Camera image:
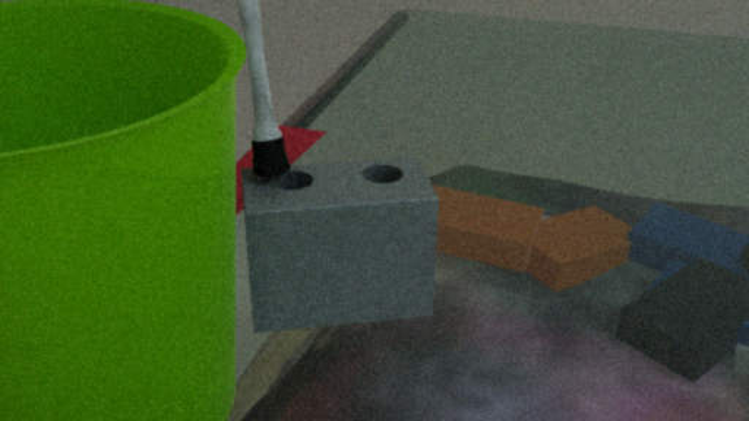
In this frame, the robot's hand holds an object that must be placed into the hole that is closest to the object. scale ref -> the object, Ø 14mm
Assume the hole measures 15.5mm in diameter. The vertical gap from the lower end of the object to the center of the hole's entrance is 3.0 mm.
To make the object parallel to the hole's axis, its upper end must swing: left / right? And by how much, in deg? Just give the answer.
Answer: 5° right

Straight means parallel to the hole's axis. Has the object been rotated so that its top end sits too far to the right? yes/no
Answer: no

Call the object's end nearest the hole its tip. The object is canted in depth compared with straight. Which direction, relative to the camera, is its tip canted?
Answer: Toward the camera

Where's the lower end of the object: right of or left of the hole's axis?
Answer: Left

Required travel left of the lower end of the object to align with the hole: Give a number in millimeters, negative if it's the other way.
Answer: -7.3

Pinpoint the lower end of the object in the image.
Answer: (272, 171)

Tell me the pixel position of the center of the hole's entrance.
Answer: (292, 180)

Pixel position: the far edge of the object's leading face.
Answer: (272, 167)

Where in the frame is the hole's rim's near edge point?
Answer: (292, 190)

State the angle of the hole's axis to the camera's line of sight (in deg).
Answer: 63

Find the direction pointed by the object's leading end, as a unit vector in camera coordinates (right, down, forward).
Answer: [0.10, 0.95, 0.29]

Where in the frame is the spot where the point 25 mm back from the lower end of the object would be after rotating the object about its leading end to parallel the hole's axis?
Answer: (268, 108)

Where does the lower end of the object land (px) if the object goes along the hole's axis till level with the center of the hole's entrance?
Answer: (272, 179)
